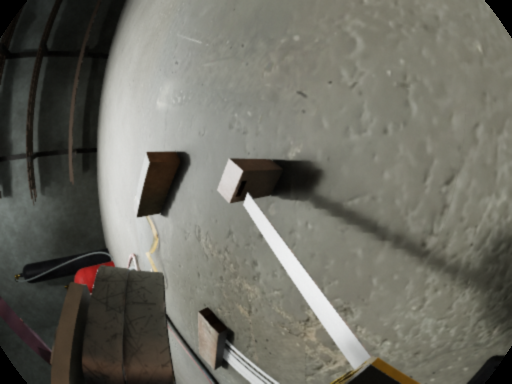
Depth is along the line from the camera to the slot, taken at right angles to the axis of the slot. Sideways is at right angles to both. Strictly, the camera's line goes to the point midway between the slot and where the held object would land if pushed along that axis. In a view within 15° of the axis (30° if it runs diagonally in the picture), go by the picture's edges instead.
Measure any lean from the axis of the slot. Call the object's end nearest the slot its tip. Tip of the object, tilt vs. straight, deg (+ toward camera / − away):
-24°

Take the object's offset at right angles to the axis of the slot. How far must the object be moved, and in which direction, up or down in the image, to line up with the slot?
3.4 mm up

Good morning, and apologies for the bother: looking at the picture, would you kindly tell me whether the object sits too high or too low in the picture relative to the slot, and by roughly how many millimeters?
Too low, by 3.4 mm

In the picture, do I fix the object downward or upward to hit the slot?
Fix it upward in the picture.

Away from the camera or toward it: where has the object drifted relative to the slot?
Away from it

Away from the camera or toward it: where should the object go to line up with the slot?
Toward it

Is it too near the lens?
No
